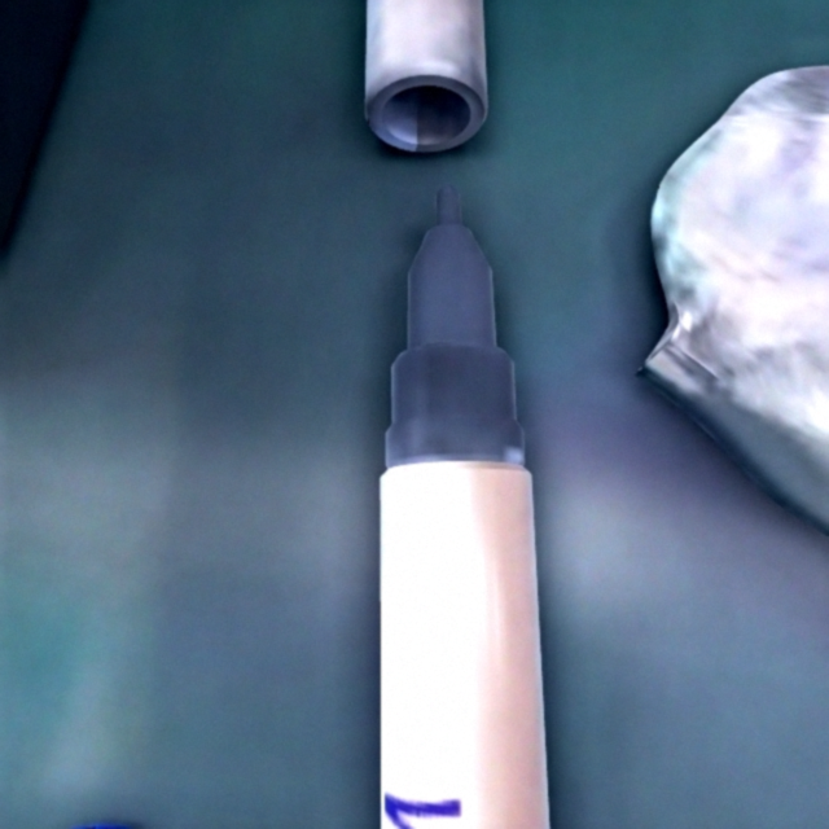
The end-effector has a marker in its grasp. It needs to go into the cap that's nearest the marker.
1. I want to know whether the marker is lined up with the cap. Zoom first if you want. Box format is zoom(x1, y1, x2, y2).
zoom(160, 0, 660, 500)
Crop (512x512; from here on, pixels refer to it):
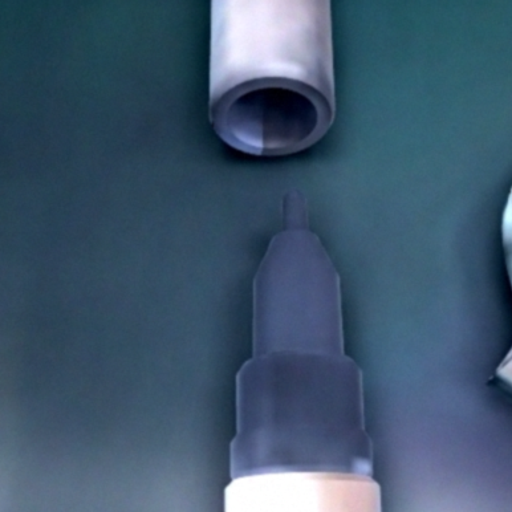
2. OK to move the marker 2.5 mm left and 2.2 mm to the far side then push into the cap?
Yes. It's already straight, so go ahead.
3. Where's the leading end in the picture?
(293, 188)
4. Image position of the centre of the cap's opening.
(271, 119)
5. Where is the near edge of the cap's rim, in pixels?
(270, 87)
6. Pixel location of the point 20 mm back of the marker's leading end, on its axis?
(298, 353)
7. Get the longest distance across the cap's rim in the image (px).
92
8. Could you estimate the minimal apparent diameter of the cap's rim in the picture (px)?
60
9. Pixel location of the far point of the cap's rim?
(273, 148)
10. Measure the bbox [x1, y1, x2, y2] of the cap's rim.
[226, 87, 317, 148]
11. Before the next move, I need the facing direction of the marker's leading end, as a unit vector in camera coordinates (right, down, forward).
[-0.01, -0.98, 0.20]
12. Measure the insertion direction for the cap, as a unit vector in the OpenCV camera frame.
[-0.01, -0.98, 0.19]
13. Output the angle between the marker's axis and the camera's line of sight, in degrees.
58.2
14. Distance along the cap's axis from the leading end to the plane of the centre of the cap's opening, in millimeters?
10.6 mm
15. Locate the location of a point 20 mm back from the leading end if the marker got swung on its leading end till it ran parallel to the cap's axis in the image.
(296, 354)
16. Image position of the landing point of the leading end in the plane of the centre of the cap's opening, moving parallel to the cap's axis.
(292, 107)
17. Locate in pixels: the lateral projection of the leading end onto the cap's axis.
(272, 199)
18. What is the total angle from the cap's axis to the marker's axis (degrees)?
0.7
